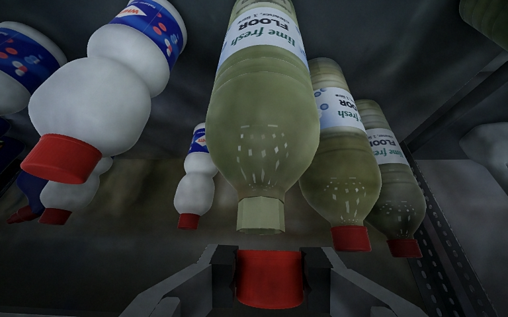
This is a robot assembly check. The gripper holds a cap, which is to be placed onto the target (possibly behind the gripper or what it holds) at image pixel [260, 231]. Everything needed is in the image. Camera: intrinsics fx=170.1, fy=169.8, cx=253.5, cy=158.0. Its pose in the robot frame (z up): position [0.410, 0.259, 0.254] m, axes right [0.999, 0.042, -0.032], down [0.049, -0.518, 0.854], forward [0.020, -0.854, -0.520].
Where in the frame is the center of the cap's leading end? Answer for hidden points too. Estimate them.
(268, 250)

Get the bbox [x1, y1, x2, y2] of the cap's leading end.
[236, 249, 301, 251]

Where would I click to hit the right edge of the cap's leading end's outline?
(300, 251)

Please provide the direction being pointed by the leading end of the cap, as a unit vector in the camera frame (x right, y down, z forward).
[0.02, -0.88, 0.47]

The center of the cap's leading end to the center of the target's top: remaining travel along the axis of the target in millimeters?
8.6 mm

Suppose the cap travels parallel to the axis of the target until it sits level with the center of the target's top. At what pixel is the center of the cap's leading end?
(268, 231)

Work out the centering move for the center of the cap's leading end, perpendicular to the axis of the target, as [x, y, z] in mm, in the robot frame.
[-4.1, -2.2, 0.0]

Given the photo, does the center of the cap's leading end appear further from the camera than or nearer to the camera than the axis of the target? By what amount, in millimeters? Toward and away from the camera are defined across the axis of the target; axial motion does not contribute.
Unclear from this view: probably between 4.0 mm nearer and 11.0 mm further. A closer look or another angle would help.

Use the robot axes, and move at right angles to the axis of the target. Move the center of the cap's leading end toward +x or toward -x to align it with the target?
-x

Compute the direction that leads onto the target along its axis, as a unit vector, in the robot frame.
[0.00, 0.00, -1.00]

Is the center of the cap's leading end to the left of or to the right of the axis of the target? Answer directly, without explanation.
right

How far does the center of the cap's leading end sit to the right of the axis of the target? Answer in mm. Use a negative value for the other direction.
4.2

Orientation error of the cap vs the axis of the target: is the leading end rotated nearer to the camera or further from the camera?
nearer

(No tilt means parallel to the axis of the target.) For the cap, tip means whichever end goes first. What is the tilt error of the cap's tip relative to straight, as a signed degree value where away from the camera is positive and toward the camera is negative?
-3°

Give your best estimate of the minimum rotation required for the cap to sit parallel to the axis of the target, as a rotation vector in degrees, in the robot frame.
[-3, -1, 0]
